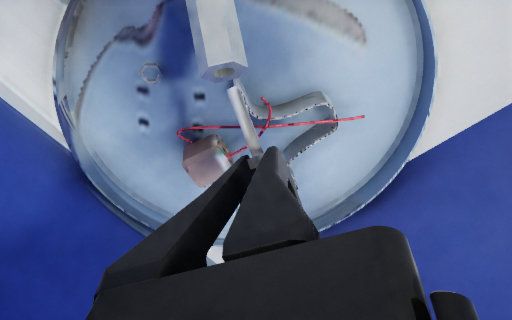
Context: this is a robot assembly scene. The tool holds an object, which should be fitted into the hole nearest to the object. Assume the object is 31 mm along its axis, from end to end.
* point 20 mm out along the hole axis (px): (234, 122)
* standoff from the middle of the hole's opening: 6.7 mm

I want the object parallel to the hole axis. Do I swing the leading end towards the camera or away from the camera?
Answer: away

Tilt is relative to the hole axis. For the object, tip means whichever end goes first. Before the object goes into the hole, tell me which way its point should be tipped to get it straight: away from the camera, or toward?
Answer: Away
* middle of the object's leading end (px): (232, 88)
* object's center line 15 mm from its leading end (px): (246, 125)
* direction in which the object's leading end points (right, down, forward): [-0.36, -0.93, -0.02]
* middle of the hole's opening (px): (224, 72)

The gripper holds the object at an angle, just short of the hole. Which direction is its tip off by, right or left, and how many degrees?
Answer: Left, 9 degrees

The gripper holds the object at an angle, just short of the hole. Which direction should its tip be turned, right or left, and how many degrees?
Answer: Right, 9 degrees
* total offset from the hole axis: 1.9 mm
